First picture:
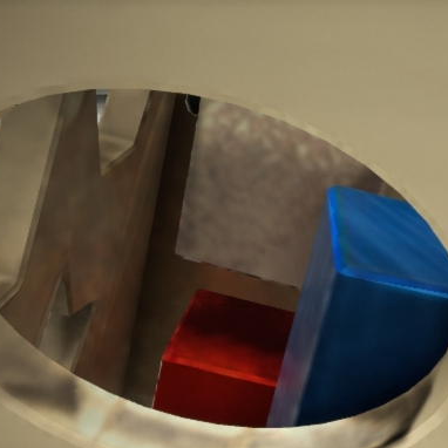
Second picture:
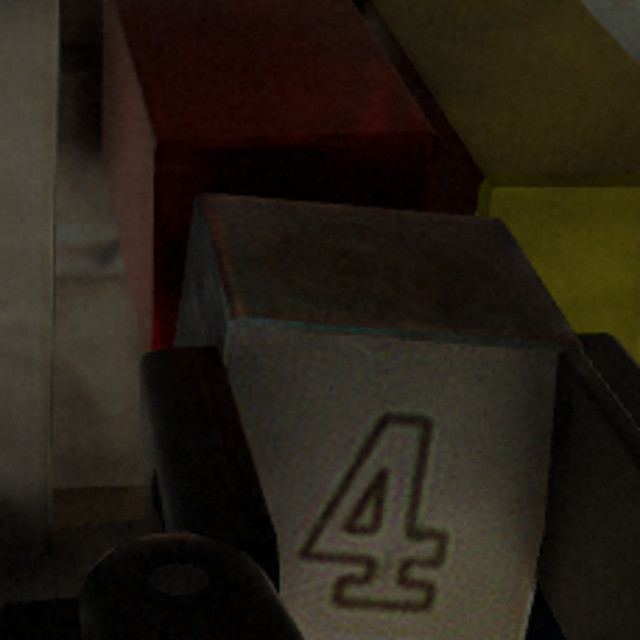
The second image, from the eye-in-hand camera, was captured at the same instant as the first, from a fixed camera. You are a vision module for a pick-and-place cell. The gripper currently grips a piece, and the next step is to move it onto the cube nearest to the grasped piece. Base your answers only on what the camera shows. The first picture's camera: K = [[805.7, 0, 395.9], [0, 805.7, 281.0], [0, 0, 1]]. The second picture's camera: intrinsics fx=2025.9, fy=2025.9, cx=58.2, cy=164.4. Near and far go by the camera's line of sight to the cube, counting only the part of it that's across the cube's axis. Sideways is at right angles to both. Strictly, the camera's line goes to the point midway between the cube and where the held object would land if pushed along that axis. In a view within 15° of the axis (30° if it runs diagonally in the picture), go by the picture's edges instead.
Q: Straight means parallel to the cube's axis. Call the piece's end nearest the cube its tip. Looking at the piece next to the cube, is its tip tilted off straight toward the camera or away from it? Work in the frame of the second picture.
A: Its tip is tilted off away from the camera.
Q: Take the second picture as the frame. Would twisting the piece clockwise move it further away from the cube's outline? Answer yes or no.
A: Yes
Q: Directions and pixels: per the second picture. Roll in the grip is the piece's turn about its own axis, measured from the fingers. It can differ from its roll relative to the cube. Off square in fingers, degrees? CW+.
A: +8°
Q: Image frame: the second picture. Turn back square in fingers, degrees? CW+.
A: -8°
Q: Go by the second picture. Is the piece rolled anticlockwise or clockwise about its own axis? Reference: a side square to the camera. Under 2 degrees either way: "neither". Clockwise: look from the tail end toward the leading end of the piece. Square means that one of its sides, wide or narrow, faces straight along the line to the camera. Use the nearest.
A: Clockwise
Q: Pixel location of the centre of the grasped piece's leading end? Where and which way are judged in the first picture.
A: (281, 255)
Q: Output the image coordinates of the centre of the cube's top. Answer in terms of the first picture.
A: (259, 337)
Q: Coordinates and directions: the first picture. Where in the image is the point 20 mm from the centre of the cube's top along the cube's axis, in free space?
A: (284, 237)
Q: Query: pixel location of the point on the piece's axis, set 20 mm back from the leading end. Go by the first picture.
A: (305, 144)
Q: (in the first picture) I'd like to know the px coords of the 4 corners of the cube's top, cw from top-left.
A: (196, 285), (339, 321), (331, 396), (160, 356)
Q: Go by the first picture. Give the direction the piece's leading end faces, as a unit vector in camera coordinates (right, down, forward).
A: [-0.25, 0.91, 0.32]
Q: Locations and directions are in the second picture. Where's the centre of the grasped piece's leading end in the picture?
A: (326, 345)
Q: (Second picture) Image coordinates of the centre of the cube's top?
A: (292, 266)
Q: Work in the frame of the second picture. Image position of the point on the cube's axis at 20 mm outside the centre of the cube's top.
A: (330, 363)
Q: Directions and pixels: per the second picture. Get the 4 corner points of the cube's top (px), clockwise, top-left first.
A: (153, 142), (441, 131), (423, 382), (150, 394)
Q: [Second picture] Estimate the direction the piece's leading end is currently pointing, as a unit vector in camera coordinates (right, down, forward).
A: [-0.04, -0.36, 0.93]
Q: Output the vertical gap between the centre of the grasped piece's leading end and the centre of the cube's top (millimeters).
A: 17 mm
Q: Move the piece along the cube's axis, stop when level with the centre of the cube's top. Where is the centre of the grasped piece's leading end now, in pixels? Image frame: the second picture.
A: (295, 265)
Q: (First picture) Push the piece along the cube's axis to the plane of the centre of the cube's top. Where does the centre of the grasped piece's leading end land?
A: (260, 337)
